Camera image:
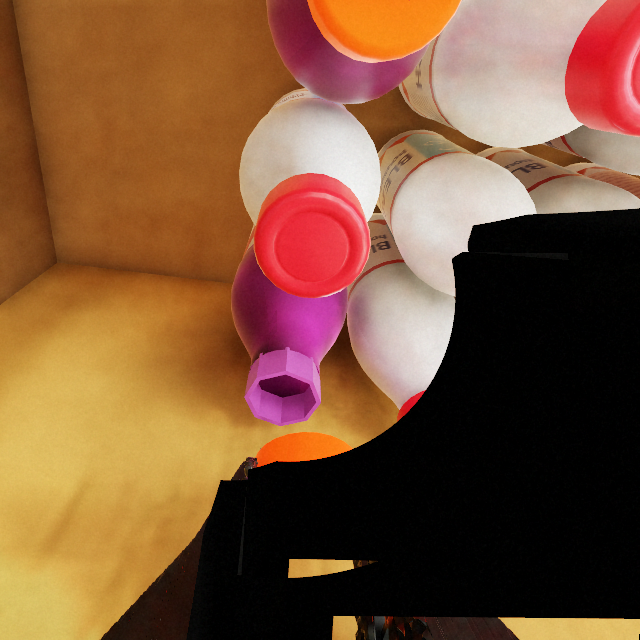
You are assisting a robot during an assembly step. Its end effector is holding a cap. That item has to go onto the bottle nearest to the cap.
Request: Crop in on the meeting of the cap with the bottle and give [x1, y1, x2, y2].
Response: [220, 340, 440, 560]
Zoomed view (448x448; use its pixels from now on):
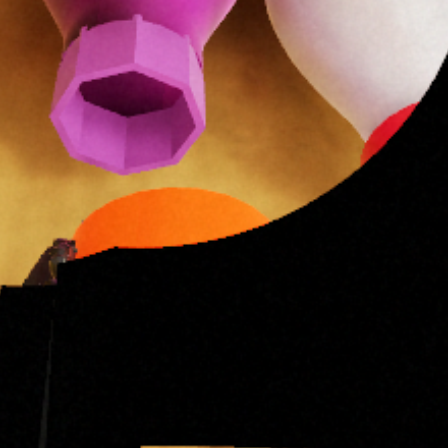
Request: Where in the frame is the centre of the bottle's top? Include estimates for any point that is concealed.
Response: (128, 122)
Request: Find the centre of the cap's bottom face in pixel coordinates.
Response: (176, 259)
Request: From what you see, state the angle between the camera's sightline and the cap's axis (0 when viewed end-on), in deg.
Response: 54°
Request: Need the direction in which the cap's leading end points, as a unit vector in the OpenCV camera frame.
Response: [-0.02, -0.56, 0.83]
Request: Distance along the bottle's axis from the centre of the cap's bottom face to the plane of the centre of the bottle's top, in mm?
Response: 22.2 mm
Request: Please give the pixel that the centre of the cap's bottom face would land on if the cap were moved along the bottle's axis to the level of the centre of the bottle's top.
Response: (176, 142)
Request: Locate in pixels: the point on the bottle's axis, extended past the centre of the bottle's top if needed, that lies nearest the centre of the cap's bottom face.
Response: (120, 238)
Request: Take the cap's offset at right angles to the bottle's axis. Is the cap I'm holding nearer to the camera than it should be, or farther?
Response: It's farther than it should be.
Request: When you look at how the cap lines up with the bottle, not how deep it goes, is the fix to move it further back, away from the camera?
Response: No
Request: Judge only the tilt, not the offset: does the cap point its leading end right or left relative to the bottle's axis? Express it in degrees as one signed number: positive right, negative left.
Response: 0
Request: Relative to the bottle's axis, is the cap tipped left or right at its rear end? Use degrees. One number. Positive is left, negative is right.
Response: 0
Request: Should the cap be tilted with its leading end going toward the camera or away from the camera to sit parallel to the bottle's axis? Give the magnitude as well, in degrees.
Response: away, 1°
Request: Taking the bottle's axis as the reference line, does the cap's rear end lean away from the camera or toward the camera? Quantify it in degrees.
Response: away, 1°
